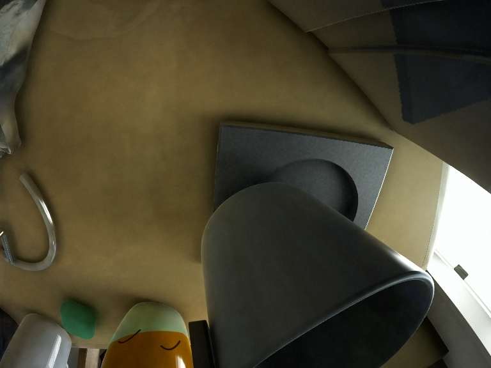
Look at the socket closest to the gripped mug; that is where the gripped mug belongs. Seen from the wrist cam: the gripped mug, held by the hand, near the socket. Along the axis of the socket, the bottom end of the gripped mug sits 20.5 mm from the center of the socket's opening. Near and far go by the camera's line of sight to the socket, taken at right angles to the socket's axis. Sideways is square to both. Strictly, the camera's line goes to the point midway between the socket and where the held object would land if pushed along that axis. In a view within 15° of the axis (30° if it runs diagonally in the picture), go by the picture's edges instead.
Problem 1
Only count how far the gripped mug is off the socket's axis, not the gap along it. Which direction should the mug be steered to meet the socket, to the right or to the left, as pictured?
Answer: It should be steered to the right.
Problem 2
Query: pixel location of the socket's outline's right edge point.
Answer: (357, 192)
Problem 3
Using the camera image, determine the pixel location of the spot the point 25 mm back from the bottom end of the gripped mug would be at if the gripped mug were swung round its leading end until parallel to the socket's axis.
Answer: (273, 271)
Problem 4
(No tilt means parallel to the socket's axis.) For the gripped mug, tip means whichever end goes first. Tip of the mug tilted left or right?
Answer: Left
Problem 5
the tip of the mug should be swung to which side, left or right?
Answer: right
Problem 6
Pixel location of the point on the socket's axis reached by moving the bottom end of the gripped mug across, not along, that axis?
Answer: (313, 234)
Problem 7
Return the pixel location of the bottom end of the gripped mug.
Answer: (265, 241)
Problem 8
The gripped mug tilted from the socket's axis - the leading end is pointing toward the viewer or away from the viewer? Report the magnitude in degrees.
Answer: 1° away
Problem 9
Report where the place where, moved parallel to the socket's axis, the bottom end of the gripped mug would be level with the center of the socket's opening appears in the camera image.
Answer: (260, 222)
